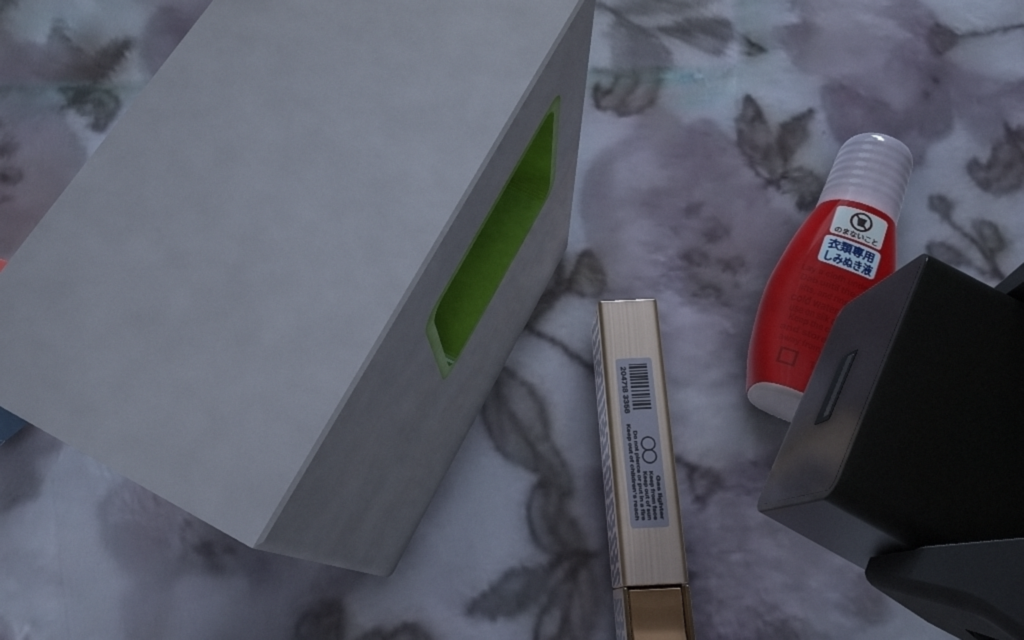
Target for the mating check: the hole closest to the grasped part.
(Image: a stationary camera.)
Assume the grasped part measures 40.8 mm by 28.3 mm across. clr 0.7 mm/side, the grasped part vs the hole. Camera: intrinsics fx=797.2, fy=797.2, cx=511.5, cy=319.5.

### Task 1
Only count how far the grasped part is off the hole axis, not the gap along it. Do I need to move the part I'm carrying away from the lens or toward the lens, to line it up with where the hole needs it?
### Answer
I need to move it away from the lens.
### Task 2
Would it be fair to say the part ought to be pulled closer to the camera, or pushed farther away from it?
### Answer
pushed
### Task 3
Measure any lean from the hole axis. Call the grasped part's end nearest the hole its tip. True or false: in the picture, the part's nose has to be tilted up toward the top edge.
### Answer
False
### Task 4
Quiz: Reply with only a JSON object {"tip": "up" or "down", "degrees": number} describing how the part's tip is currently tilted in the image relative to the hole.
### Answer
{"tip": "up", "degrees": 4}
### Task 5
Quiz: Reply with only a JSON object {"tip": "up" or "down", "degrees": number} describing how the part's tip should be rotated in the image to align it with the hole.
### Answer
{"tip": "down", "degrees": 4}
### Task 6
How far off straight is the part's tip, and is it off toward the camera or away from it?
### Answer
5°, toward the camera
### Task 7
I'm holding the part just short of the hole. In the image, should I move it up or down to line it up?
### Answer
down
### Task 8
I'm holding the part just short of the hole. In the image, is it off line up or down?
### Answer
up
